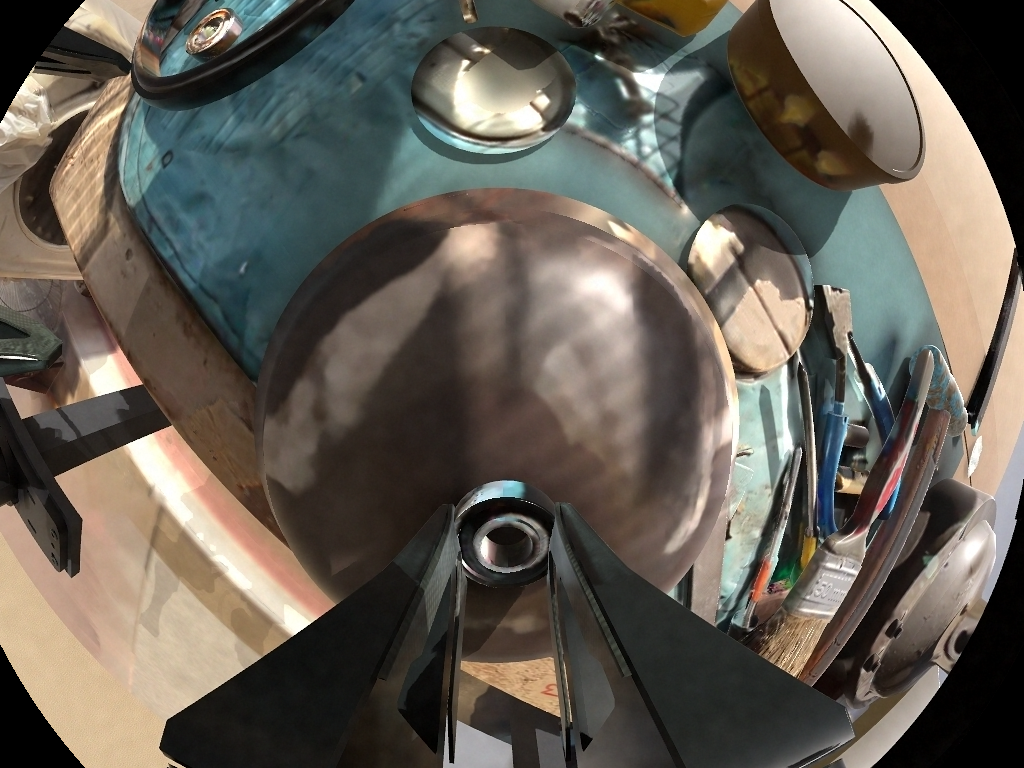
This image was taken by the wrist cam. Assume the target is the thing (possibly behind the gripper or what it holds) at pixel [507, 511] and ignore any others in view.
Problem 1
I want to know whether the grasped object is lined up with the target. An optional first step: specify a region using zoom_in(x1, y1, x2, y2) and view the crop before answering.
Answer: zoom_in(190, 228, 730, 768)
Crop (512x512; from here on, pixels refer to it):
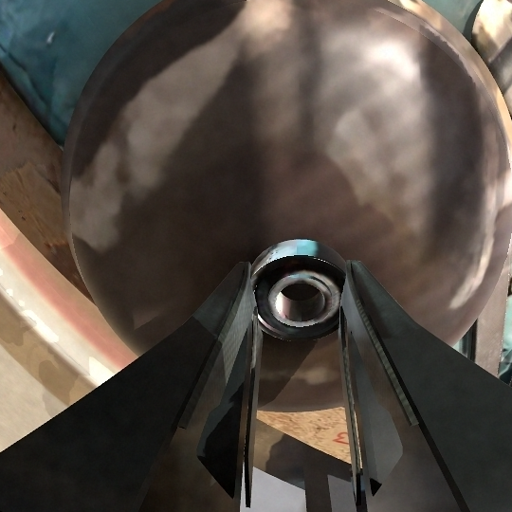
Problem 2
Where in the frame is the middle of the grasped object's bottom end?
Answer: (299, 283)
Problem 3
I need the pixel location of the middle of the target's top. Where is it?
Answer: (300, 268)
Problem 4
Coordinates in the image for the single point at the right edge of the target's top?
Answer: (429, 253)
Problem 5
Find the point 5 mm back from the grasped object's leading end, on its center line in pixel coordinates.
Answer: (300, 293)
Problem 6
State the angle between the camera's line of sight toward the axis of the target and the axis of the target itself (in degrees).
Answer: 28
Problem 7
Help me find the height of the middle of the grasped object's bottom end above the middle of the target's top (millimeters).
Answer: 6.4
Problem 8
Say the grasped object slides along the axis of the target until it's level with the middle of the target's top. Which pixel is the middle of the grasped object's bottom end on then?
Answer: (298, 272)
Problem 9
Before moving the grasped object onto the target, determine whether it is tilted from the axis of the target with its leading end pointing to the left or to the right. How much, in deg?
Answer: 1 degree right
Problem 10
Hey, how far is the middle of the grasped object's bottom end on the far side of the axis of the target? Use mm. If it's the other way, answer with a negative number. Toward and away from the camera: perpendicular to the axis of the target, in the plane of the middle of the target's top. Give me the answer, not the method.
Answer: 1.1
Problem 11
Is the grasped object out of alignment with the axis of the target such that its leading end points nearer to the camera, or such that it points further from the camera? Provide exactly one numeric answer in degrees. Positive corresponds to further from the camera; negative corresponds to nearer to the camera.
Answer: -4
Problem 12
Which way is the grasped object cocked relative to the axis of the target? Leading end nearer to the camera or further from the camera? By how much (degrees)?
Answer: 4 degrees nearer
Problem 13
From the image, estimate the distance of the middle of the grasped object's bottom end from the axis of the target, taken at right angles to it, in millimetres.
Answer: 1.3
